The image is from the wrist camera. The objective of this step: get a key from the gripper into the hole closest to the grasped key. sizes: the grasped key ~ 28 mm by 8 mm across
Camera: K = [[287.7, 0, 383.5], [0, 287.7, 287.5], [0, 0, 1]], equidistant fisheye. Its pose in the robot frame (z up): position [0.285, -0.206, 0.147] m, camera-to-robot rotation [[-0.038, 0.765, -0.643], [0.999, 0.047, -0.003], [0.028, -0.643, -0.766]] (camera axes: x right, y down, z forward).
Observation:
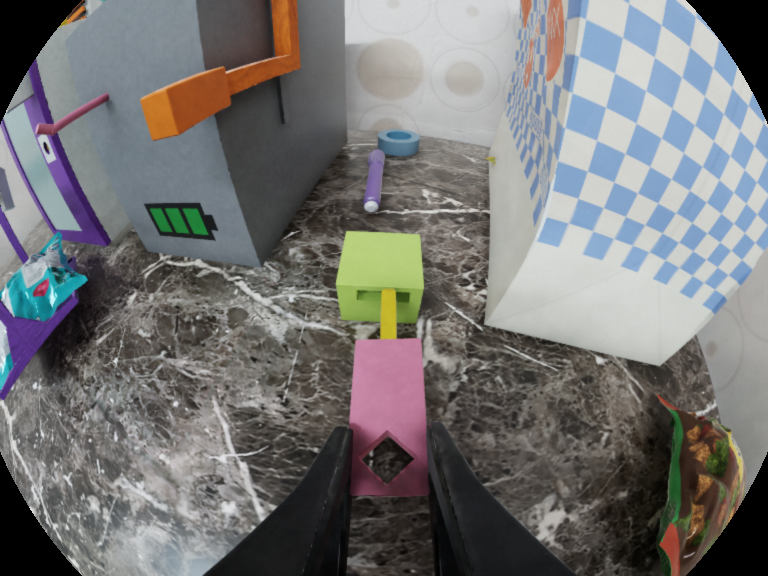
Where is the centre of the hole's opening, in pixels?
[383, 296]
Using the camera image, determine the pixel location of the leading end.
[388, 291]
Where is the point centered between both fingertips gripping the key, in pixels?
[387, 437]
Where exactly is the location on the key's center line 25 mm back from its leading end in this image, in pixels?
[388, 332]
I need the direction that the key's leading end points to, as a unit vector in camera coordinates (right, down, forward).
[0.01, -0.73, 0.69]
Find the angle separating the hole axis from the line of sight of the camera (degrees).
52
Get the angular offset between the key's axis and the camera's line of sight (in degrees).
47
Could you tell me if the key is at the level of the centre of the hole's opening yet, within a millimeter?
no
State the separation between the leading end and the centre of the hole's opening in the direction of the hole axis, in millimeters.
3
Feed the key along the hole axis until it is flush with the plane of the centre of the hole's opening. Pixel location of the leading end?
[389, 286]
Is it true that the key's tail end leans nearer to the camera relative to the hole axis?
yes
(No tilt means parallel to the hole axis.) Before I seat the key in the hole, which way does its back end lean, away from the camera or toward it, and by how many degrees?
Toward the camera, by 3 degrees.
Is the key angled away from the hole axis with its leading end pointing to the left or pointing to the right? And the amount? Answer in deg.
1° left
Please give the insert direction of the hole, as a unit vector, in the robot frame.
[-1.00, 0.00, 0.00]
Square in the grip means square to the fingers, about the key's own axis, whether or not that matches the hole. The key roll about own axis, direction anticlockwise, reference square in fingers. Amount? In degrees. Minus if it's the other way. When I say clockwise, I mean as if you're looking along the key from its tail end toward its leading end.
+2
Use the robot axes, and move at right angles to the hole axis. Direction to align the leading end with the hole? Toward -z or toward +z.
-z
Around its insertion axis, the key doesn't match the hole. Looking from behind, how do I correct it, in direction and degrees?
Clockwise by 5°
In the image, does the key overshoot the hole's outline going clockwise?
No.
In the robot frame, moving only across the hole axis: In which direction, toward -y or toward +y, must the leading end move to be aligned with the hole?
-y
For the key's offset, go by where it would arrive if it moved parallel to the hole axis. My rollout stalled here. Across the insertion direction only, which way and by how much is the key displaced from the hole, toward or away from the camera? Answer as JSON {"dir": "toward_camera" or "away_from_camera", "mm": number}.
{"dir": "toward_camera", "mm": 9}
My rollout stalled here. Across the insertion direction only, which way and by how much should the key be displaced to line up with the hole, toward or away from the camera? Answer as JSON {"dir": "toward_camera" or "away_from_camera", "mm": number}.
{"dir": "away_from_camera", "mm": 9}
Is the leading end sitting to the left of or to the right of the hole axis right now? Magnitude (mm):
3 mm right
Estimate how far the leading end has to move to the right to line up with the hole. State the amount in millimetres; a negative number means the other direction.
-3
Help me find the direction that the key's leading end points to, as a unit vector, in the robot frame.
[-1.00, -0.02, -0.06]
